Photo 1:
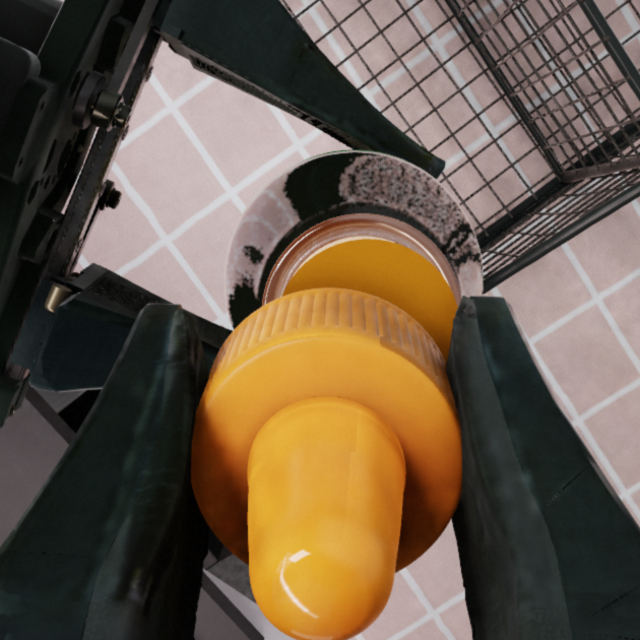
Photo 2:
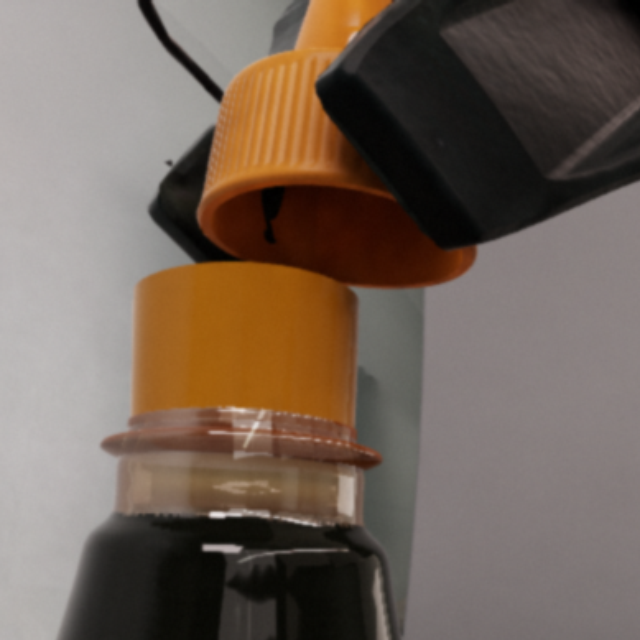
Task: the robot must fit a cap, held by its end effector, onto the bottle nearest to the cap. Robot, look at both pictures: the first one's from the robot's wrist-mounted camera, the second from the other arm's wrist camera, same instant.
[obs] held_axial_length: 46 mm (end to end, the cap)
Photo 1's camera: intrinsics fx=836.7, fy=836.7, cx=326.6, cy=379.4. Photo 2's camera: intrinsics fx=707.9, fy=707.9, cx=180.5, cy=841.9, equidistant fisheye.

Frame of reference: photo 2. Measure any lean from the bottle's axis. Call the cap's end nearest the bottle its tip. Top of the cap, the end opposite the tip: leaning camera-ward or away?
Away

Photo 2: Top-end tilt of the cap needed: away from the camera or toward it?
The top end needs tilting 2.2° toward the camera.

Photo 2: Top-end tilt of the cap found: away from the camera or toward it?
The top end is tilted 2.2° away from the camera.

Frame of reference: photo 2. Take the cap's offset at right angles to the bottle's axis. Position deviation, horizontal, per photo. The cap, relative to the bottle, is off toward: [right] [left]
Right

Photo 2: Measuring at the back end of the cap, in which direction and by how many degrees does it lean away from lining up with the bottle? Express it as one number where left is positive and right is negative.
-5.1°
